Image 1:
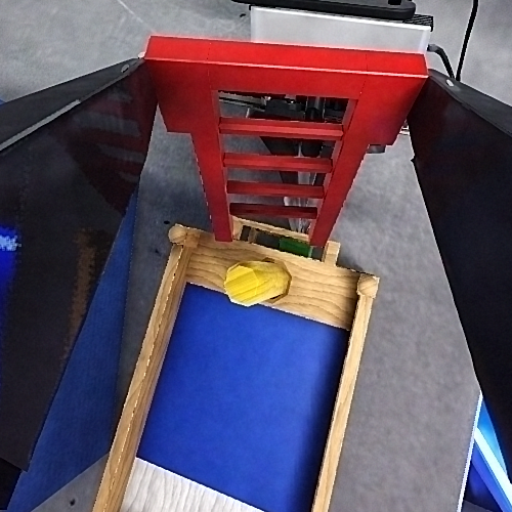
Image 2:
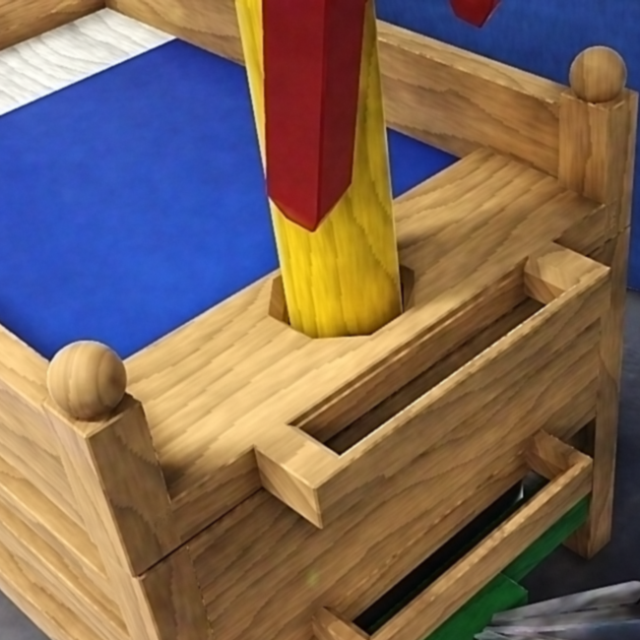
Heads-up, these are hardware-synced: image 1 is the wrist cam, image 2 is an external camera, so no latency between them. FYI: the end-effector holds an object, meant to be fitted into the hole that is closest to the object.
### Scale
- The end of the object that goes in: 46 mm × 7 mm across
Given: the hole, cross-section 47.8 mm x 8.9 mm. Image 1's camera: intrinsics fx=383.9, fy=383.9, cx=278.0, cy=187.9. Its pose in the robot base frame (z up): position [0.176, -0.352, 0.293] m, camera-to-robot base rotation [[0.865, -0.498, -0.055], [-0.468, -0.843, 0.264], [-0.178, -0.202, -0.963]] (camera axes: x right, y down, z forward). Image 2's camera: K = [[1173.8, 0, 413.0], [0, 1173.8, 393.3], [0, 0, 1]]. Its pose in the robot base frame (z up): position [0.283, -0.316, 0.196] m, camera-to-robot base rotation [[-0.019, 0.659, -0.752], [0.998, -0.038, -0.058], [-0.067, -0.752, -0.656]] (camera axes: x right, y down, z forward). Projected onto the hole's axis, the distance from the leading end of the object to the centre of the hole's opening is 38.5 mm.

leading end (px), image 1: (270, 240)
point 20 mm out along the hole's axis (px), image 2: (433, 229)
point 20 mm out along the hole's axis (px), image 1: (272, 238)
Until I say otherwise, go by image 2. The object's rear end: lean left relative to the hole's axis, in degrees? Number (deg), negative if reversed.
-8
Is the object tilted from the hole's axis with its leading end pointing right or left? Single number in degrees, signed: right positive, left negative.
-8
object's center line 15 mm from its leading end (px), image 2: (407, 14)
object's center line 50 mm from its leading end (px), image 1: (276, 181)
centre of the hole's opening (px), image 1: (279, 241)
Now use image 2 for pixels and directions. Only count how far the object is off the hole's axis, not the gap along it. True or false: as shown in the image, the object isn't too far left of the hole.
False
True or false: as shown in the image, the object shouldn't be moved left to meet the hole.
True
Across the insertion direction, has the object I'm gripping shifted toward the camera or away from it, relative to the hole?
It has shifted toward the camera.
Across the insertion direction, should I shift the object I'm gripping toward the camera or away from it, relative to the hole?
I should shift it away from the camera.
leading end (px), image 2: (396, 108)
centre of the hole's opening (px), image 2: (441, 347)
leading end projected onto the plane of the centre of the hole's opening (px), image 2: (417, 354)
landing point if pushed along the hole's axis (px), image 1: (284, 245)
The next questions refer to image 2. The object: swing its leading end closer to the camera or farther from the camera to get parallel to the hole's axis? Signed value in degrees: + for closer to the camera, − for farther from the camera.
21
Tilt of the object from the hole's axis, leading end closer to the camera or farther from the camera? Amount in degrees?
farther, 21°
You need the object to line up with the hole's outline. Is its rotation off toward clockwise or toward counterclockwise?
It's off toward counterclockwise.
